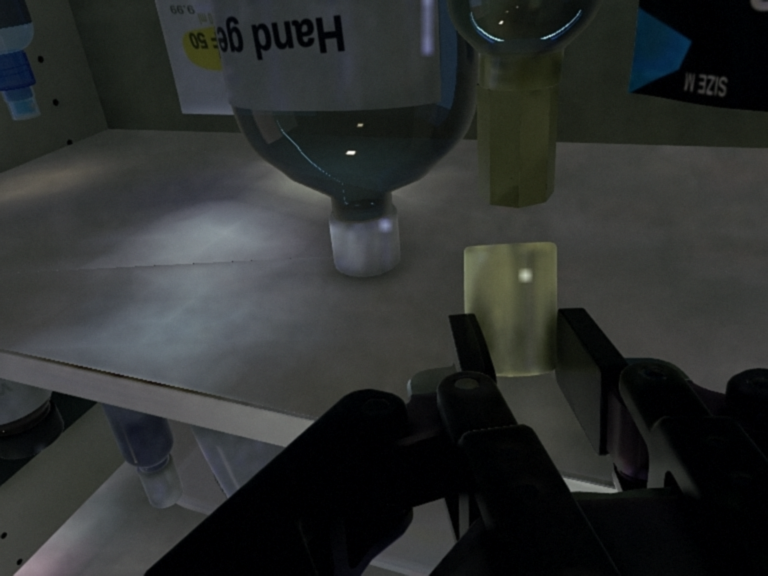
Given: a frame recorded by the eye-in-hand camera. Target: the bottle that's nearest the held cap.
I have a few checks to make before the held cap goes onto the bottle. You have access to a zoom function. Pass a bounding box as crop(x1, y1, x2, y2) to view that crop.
crop(370, 150, 680, 460)
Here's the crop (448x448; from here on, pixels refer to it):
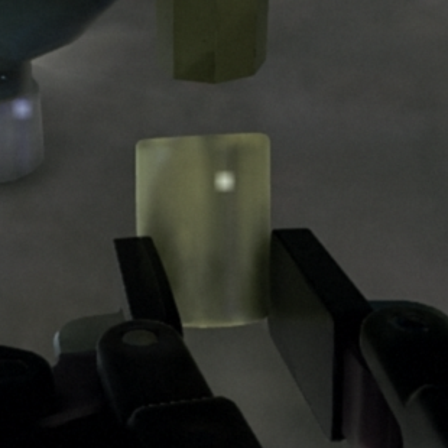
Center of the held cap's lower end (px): (201, 136)
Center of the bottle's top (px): (210, 63)
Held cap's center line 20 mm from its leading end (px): (205, 241)
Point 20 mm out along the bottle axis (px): (209, 154)
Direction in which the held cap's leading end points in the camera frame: [-0.05, -1.00, -0.04]
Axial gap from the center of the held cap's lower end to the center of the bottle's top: 10.0 mm
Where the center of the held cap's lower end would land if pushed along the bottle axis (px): (201, 87)
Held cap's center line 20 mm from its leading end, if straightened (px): (200, 225)

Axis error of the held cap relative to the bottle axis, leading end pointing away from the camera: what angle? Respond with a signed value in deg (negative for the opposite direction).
27

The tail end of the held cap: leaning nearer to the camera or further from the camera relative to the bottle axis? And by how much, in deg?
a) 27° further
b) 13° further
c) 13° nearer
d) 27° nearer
d

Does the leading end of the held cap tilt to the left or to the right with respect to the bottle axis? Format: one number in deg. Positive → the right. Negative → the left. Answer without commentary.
-3

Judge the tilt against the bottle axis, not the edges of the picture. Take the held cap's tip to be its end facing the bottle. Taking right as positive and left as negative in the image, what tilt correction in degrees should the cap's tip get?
3°

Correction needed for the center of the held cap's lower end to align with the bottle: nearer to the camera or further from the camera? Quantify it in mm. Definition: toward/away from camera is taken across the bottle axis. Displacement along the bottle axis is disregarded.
11.9 mm further
